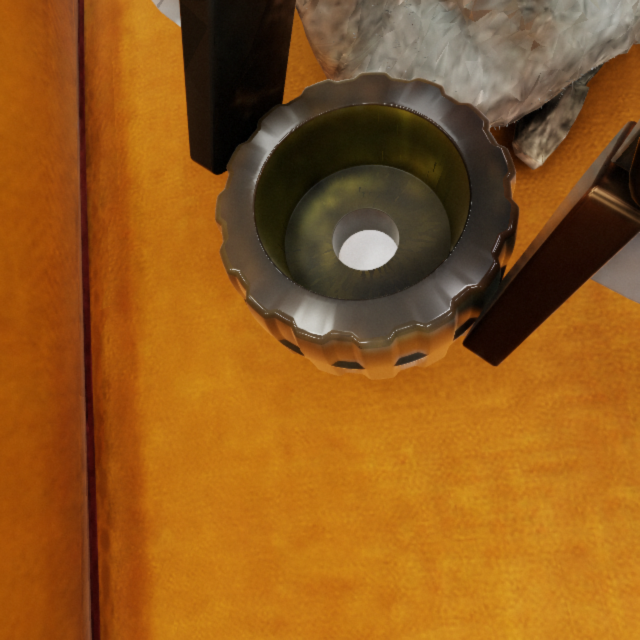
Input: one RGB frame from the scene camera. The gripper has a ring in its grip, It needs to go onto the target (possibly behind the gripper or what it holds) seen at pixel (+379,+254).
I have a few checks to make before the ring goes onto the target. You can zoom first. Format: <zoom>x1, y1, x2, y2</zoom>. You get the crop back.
<zoom>180, 90, 500, 410</zoom>
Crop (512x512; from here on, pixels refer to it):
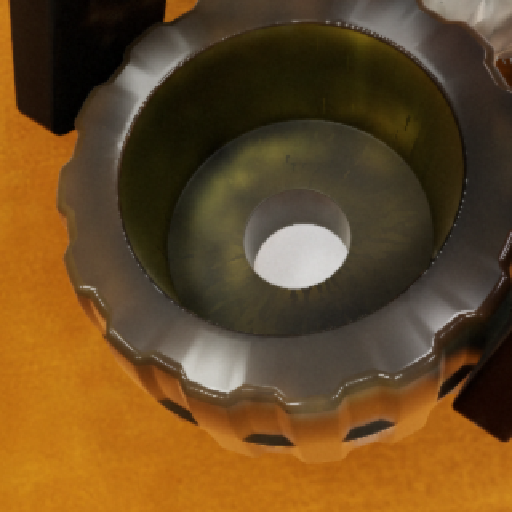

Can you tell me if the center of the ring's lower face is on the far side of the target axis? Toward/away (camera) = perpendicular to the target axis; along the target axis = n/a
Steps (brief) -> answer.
Lower end at (302, 270), target at (318, 263)
Gap along the axis ≈ 8.5 mm
Pushed straight on, it lands at (304, 287)
Its miss has a component of 22.4 px towards the camera
Scale that way ≈ 5.55 px/mm
Offset = 22.4 / 5.55 = 4.0 mm
Answer: No

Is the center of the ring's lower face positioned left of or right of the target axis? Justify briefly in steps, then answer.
Lower end at (302, 270), target at (318, 263)
Gap along the axis ≈ 8.5 mm
Pushed straight on, it lands at (304, 287)
Its miss has a component of 16.9 px left
Scale that way ≈ 5.91 px/mm
Offset = 16.9 / 5.91 = 2.9 mm
Answer: Left

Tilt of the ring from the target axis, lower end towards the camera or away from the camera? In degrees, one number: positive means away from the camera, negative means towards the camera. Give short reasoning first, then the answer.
Lower end at (302, 270)
30 mm back along its center line: (285, 176)
If it were straight, that would be at (290, 185)
The difference has a component of 9.1 px away from the camera
At about 7.7 px/mm, that's 9.1 / 7.7 = 1.2 mm
Its top leans asin(1.2 / 30) = 2° that way, so its lower end points towards the camera
Answer: -2
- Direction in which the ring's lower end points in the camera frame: [0.17, 0.25, 0.95]
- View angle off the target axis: 20°
